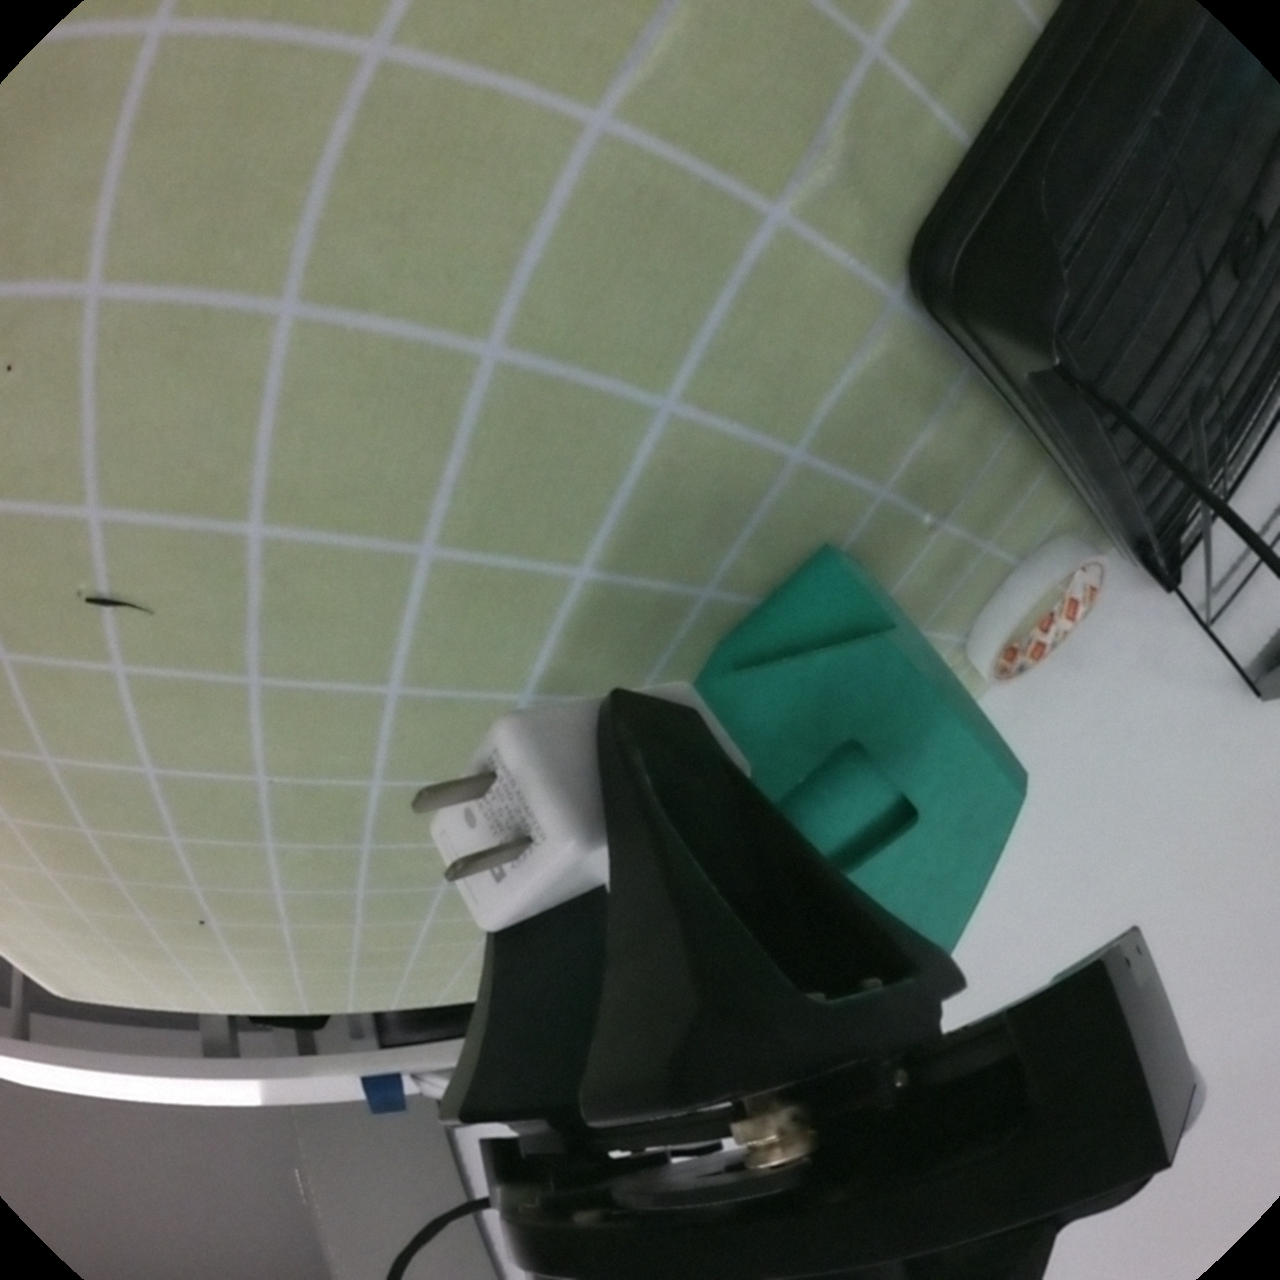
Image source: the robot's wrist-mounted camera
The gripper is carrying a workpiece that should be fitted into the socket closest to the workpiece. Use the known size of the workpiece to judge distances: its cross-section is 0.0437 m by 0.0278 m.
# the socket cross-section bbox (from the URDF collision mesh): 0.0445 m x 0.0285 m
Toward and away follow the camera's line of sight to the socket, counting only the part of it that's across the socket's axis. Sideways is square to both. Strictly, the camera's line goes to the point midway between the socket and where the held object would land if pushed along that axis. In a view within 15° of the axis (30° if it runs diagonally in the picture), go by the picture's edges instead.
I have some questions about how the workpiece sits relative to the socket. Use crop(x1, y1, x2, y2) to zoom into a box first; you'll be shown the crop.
crop(260, 270, 980, 990)
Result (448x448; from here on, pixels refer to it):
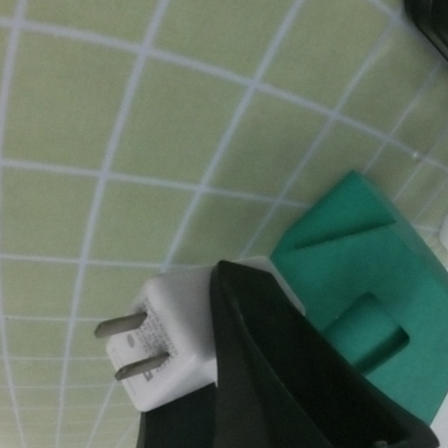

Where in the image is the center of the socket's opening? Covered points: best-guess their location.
[353, 345]

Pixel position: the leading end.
[255, 314]

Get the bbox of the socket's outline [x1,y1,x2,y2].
[300, 288, 413, 395]

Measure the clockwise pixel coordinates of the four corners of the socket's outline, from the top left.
[300, 348], [368, 288], [413, 341], [338, 395]

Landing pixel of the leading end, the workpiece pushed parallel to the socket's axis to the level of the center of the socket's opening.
[290, 297]

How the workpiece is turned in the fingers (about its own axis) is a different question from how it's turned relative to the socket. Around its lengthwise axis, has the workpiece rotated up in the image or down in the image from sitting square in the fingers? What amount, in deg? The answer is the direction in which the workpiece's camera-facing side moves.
1° down

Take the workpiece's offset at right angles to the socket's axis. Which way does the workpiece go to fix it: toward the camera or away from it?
Toward the camera, 12 mm.

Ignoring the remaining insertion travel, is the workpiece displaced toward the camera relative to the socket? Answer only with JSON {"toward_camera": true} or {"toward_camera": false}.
{"toward_camera": false}

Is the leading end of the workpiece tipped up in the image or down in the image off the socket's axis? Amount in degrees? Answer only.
4° down

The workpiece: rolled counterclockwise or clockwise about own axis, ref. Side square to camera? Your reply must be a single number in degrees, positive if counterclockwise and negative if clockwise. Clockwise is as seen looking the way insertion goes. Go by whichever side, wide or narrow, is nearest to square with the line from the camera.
18
